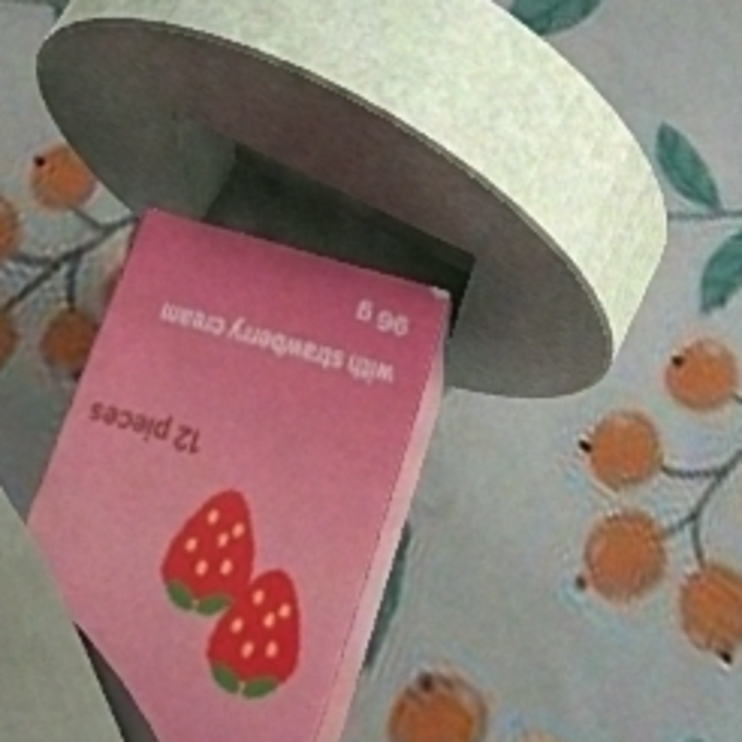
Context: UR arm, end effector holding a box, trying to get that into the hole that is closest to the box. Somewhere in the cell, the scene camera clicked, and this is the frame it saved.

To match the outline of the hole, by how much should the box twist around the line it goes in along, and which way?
Clockwise, 5°.
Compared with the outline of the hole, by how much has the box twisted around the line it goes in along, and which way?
Anticlockwise, 5°.
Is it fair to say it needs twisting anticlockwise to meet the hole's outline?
No
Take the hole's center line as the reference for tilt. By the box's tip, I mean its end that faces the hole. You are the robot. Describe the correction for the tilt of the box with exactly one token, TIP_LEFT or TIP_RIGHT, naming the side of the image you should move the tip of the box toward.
TIP_RIGHT
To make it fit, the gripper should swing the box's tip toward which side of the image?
Right
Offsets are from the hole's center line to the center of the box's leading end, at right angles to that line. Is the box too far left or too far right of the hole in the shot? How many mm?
Right, 2.8 mm
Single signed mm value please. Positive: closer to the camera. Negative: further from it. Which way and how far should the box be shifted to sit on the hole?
2.5
